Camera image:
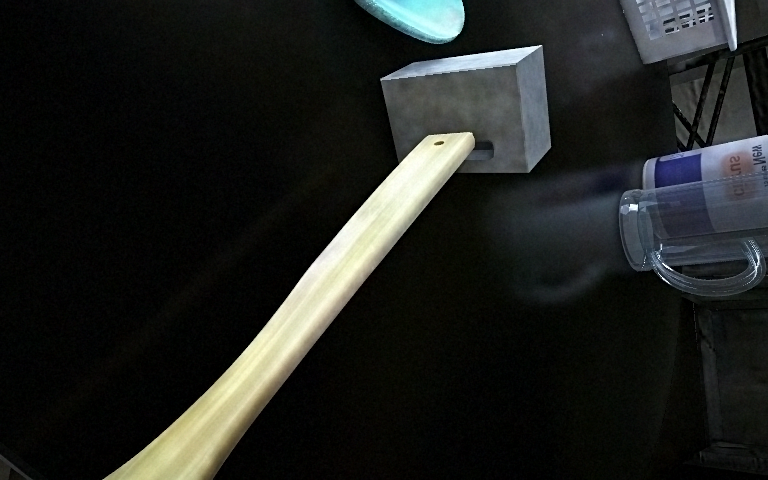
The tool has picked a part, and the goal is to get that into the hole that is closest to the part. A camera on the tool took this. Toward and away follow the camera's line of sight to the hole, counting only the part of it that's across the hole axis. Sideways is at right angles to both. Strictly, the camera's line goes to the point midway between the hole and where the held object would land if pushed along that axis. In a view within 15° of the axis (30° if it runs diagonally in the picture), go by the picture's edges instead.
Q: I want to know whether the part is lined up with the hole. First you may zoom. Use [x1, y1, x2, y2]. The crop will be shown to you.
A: [310, 70, 540, 300]
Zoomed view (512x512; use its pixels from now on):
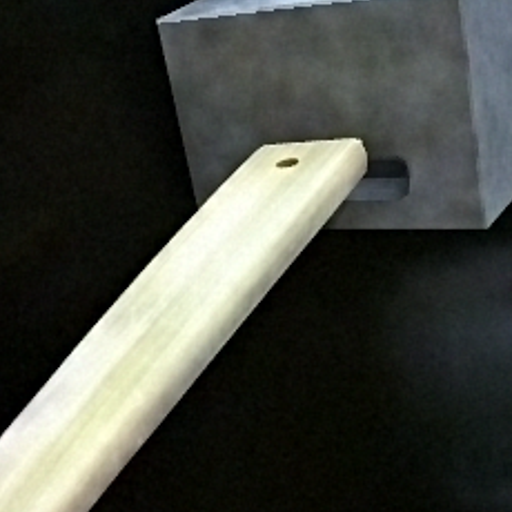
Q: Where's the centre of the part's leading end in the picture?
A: (314, 156)
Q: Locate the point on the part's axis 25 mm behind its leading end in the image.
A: (269, 210)
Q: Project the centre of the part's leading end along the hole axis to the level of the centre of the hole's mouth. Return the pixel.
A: (332, 142)
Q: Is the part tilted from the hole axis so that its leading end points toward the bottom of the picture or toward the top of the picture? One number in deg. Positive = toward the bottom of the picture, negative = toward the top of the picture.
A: -6.9
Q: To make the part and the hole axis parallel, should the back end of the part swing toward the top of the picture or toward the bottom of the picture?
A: Up
